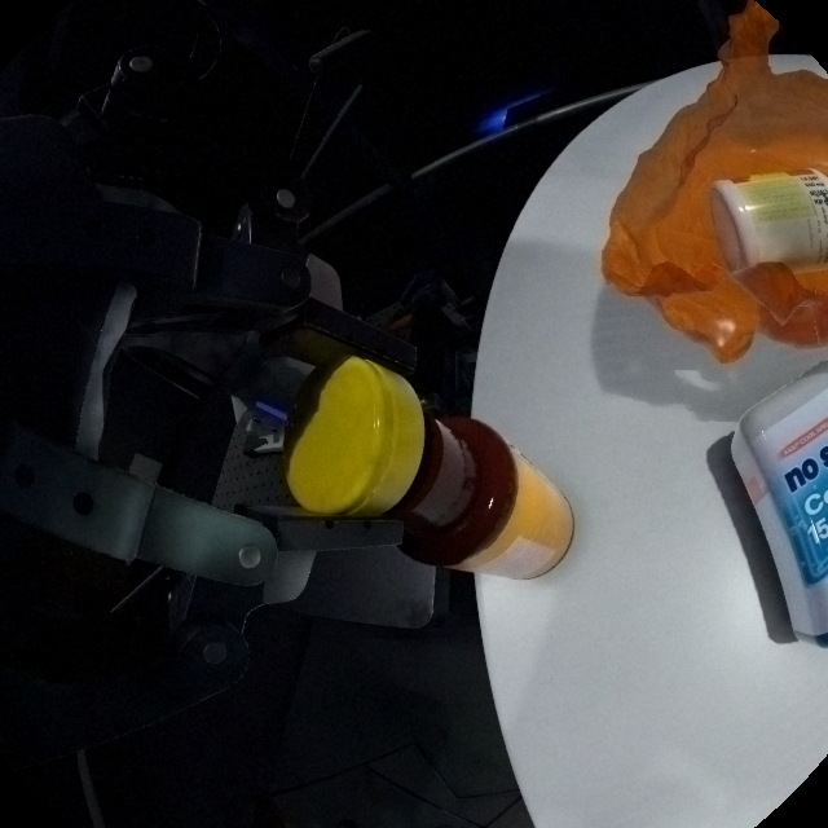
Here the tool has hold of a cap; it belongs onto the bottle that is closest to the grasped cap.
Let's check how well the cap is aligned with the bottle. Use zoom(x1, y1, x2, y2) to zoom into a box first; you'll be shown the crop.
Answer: zoom(230, 310, 480, 560)
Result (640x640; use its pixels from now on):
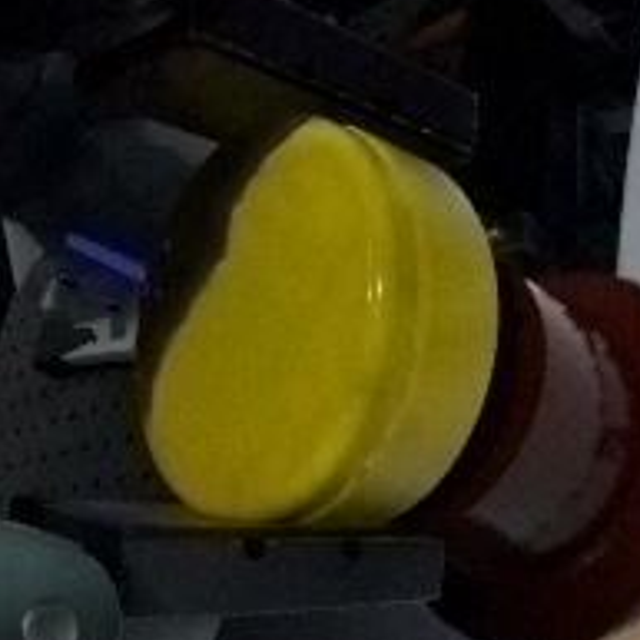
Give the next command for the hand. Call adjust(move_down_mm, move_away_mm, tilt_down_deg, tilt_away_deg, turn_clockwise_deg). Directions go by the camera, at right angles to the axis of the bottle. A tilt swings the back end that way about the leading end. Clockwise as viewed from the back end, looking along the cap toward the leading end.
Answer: adjust(1.2, -4.3, -13, 4, 0)
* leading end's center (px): (348, 337)
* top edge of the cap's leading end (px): (411, 155)
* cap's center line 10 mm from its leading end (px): (272, 321)
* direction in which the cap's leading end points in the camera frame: [0.64, 0.20, 0.74]
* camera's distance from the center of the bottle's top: 10.1 cm
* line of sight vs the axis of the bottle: 46 degrees
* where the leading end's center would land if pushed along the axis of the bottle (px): (398, 364)
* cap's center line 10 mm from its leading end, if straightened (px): (278, 298)
